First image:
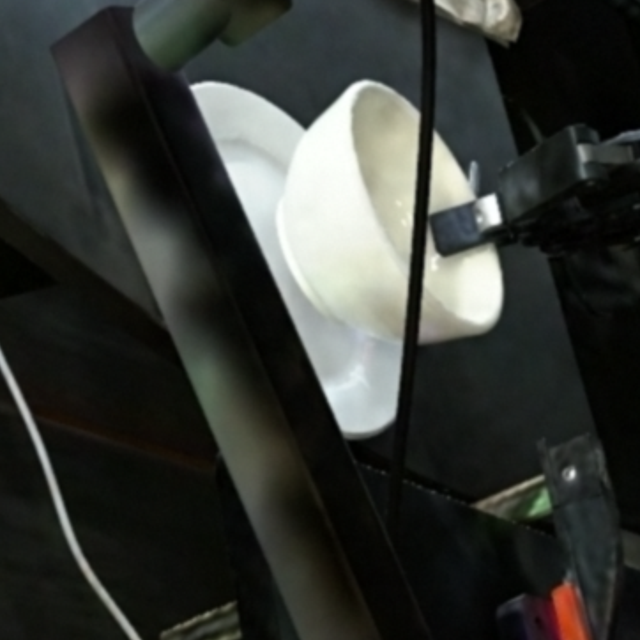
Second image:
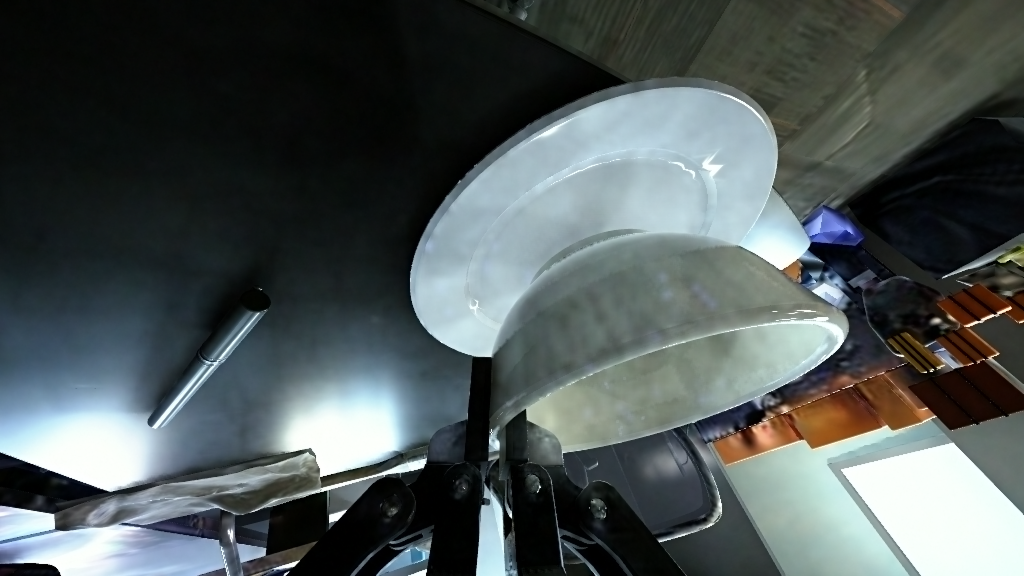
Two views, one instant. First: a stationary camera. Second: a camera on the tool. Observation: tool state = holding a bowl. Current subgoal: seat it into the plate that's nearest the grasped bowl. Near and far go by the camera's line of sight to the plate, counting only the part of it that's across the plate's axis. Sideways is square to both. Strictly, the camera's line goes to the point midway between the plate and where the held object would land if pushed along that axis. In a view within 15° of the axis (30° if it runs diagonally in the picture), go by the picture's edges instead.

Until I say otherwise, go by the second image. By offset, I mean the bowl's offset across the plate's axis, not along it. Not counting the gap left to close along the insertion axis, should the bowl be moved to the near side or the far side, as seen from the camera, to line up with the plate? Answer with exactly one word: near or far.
far
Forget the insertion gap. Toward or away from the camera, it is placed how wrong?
Too much toward the camera
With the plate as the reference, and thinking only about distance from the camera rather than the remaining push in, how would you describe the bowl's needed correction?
Further from the camera
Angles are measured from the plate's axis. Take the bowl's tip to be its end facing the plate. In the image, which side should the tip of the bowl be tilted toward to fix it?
Left
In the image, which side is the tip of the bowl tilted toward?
Right
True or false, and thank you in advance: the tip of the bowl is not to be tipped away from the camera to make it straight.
True
